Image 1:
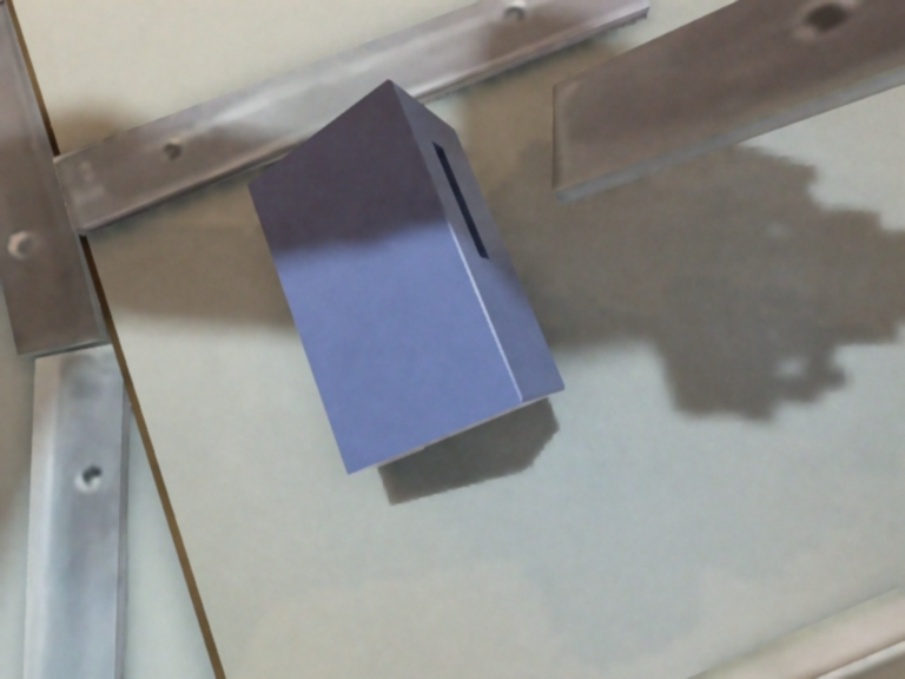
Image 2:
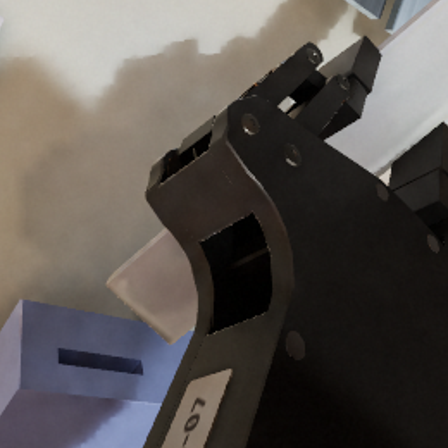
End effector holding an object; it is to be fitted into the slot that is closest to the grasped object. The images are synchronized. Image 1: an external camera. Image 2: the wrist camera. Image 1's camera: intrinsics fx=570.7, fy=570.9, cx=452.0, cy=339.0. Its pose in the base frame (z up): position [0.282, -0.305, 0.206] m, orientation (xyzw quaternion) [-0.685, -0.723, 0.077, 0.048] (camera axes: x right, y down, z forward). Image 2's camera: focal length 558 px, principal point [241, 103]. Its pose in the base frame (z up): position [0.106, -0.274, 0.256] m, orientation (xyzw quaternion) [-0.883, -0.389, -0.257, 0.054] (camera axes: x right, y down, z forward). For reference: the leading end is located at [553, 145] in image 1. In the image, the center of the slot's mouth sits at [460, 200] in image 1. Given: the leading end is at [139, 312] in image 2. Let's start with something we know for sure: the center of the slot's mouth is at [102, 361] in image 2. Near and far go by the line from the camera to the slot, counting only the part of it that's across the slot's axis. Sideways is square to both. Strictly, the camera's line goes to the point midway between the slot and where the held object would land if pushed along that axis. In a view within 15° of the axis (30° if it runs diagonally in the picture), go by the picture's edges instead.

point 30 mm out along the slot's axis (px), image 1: [570, 133]
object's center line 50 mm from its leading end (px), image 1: [804, 44]
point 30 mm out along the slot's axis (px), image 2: [144, 302]
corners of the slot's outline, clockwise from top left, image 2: [57, 347], [141, 360], [143, 375], [58, 363]
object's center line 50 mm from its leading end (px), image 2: [246, 224]
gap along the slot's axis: 26 mm
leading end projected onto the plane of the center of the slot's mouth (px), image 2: [103, 362]
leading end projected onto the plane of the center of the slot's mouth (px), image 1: [460, 201]
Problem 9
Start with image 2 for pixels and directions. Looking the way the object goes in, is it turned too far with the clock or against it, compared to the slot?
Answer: With it
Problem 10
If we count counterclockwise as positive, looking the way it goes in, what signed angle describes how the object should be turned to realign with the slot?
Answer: 23°
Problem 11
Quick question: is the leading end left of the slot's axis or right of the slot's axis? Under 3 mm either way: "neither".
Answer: neither
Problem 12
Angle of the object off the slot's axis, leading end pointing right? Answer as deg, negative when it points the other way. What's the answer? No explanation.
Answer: -13
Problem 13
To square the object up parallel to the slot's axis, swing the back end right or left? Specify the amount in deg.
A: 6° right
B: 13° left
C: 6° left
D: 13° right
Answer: B
